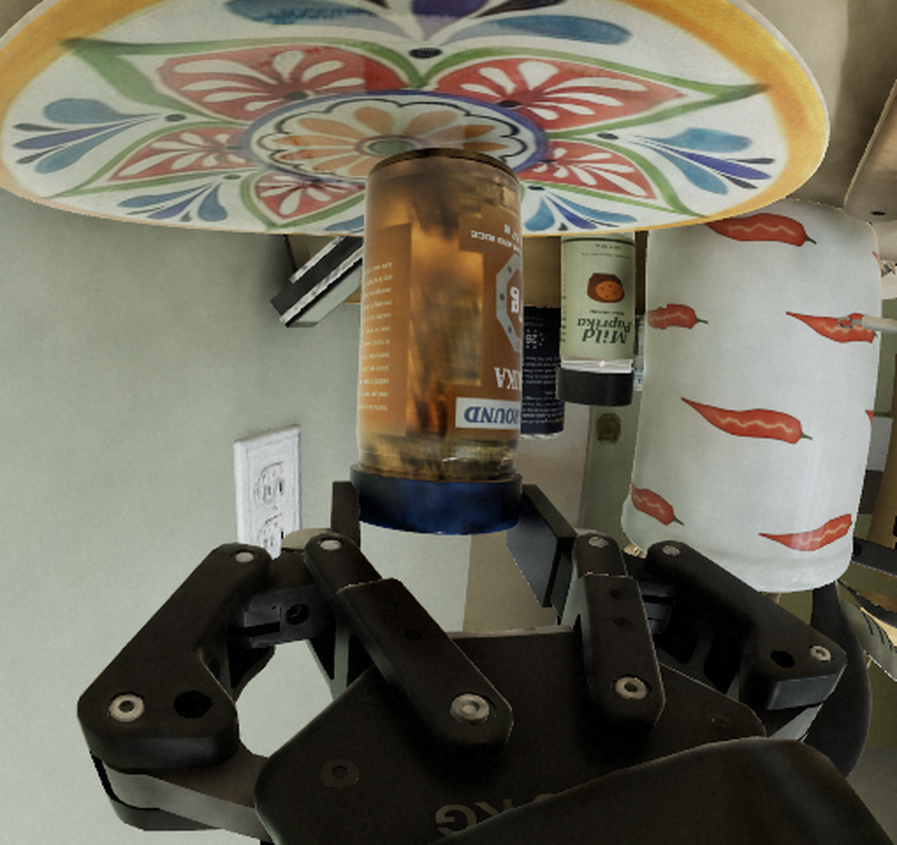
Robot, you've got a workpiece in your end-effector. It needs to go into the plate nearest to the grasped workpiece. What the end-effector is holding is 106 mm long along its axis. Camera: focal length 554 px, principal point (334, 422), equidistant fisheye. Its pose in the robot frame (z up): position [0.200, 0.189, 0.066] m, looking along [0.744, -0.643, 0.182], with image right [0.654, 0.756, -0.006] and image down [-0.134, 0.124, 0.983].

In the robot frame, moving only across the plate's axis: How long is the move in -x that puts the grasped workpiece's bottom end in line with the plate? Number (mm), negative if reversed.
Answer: 1.3

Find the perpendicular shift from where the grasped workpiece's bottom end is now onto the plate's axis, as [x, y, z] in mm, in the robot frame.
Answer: [-1.3, -17.5, 0.0]

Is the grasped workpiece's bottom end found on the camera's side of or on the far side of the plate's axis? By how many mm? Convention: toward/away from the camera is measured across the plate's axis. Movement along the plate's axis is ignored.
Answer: Unclear from this view: probably between 14.0 mm to the camera's side and 4.0 mm to the camera's side. I'd look again from closer, or from another side.

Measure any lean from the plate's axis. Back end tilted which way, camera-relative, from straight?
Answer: Toward the camera.

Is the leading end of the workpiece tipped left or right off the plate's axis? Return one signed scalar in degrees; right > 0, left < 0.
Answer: 1.0

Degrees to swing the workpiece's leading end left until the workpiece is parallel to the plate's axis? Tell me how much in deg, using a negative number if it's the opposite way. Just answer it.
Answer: 1.0

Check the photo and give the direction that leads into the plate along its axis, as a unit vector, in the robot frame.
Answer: [0.00, 0.00, -1.00]

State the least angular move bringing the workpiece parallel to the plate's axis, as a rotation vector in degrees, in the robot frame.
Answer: [4, 8, 0]
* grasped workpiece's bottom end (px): (443, 179)
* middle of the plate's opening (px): (395, 168)
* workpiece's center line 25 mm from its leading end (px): (442, 252)
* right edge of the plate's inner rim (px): (669, 188)
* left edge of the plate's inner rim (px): (131, 187)
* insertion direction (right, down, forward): [0.01, -0.98, -0.18]
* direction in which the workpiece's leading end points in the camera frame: [0.05, -1.00, -0.03]
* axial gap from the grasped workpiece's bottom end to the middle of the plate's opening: 5.9 mm
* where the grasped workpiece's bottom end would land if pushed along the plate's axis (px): (442, 162)
